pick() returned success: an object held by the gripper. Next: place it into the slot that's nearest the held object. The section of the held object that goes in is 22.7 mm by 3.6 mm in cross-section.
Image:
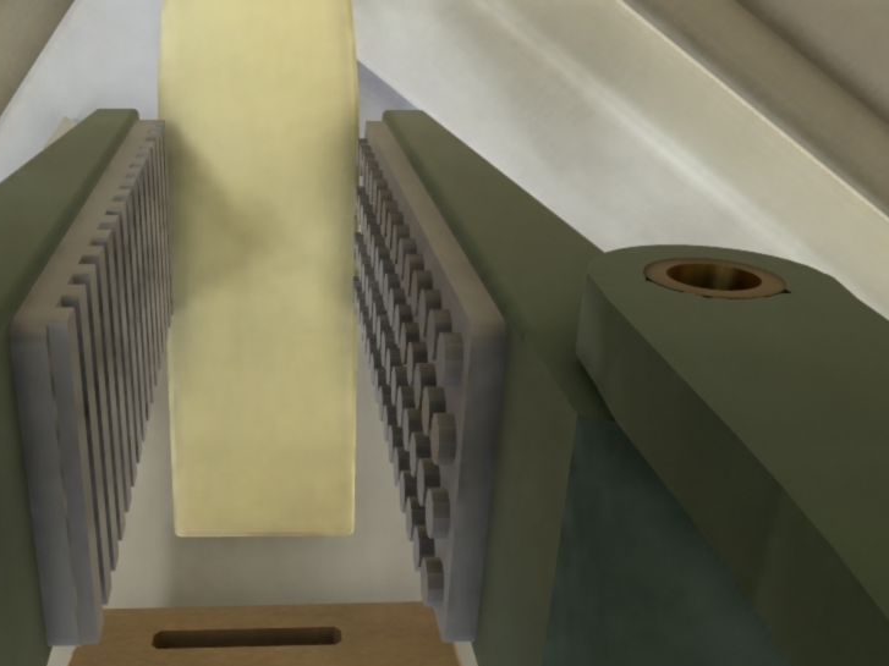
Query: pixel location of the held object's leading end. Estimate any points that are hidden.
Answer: (264, 534)
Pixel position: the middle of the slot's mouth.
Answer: (247, 637)
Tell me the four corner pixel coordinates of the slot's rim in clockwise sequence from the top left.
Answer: (154, 631), (340, 626), (342, 644), (150, 649)
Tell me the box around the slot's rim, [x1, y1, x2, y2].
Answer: [150, 626, 342, 649]
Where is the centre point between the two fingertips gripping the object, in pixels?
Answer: (261, 222)
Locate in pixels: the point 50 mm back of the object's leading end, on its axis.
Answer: (259, 119)
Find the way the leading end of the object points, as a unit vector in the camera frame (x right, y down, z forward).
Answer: [0.00, 0.97, 0.25]
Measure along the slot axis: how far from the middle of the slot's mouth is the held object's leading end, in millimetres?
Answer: 13.0 mm
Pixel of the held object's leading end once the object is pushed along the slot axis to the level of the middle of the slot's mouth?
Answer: (267, 627)
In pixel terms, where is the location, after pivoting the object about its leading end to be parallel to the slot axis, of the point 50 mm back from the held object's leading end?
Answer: (251, 118)
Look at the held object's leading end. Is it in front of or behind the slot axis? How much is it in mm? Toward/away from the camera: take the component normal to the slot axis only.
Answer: behind, 2.7 mm
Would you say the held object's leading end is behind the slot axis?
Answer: yes
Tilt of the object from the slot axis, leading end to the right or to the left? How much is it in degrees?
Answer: left, 1 degree
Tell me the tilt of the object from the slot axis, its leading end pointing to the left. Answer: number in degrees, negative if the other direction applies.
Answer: 1
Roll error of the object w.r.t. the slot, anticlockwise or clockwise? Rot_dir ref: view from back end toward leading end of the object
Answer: anticlockwise
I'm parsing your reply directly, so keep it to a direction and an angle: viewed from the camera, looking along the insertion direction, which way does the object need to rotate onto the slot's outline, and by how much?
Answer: clockwise 2°
